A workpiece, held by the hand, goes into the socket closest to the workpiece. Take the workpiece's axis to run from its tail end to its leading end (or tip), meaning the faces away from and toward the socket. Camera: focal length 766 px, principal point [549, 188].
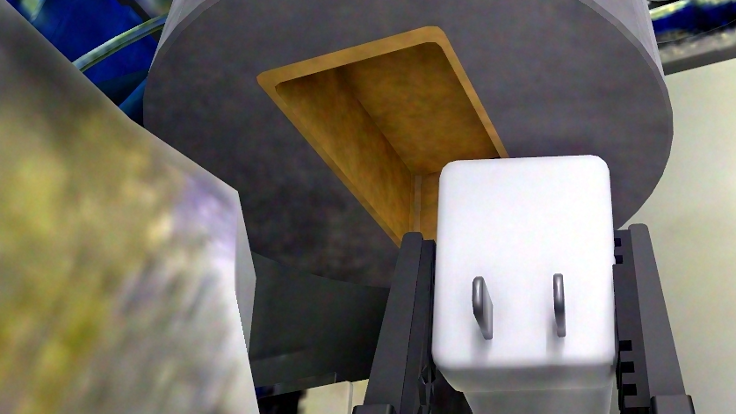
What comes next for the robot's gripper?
Tilt the workpiece's tail end 2.3° right and 10.6° to the near side, pivoting on its leading end. Roll it 13.0° counterclockwise, as seen from its tail end. Move the workpiece 24 mm left and 14 mm to the near side. Then guide it straight in.

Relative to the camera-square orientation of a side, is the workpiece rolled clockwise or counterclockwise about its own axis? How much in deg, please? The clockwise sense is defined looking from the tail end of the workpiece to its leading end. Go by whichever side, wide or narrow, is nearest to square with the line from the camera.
counterclockwise, 3.1°
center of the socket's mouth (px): [421, 164]
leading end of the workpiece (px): [533, 221]
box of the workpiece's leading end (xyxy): [442, 151, 604, 271]
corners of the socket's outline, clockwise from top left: [270, 85], [437, 39], [537, 225], [410, 253]
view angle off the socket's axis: 50.9°
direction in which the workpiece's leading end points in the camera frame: [-0.02, -0.89, 0.45]
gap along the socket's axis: 6 mm
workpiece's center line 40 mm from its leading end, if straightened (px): [545, 387]
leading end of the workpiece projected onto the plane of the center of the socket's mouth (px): [531, 198]
